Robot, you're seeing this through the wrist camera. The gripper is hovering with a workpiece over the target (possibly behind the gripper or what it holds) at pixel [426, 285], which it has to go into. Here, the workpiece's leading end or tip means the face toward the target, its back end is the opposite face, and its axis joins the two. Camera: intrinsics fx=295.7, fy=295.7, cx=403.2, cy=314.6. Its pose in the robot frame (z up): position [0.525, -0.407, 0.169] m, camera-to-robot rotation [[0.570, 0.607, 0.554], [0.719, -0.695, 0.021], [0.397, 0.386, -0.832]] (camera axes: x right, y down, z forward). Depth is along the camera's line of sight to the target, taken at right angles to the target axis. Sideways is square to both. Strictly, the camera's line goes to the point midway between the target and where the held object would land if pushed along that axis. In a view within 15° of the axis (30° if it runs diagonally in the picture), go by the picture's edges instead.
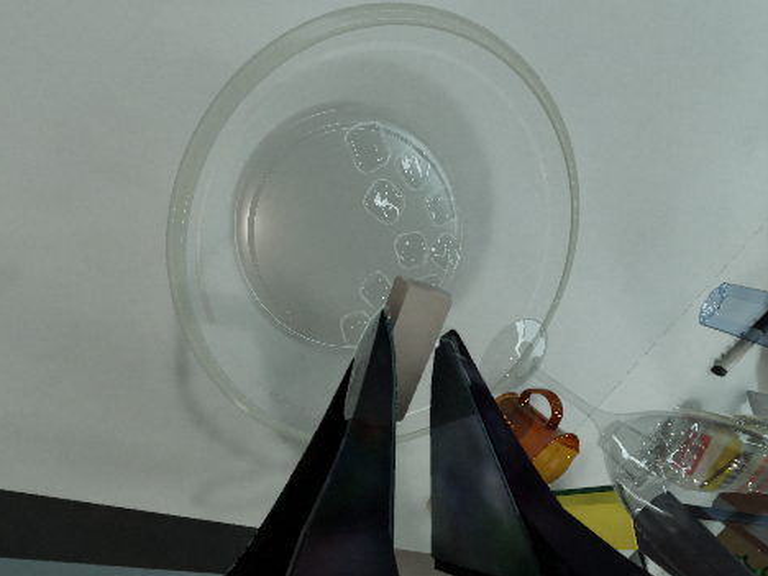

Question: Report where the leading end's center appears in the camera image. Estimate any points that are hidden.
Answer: [395, 346]

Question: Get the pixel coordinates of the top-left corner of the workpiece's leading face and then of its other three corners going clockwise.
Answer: [396, 273], [442, 288], [395, 405], [350, 401]

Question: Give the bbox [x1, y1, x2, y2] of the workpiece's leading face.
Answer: [350, 273, 442, 405]

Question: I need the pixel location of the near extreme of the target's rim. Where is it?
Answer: [246, 92]

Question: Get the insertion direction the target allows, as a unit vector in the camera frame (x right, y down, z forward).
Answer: [-0.40, -0.39, 0.83]

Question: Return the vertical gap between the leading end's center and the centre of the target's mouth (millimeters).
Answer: 3.0 mm

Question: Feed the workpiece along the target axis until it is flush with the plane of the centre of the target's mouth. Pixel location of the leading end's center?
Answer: [392, 342]

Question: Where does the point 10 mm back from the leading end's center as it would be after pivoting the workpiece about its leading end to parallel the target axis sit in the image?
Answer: [406, 359]

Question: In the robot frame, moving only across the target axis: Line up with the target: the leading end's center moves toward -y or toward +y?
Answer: +y

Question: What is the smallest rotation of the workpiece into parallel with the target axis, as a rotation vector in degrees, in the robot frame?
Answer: [-1, 4, 0]

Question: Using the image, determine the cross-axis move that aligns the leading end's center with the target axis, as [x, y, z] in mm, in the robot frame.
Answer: [-7.9, 23.4, 0.0]

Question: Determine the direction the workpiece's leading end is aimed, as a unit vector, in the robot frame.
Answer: [0.07, 0.03, -1.00]
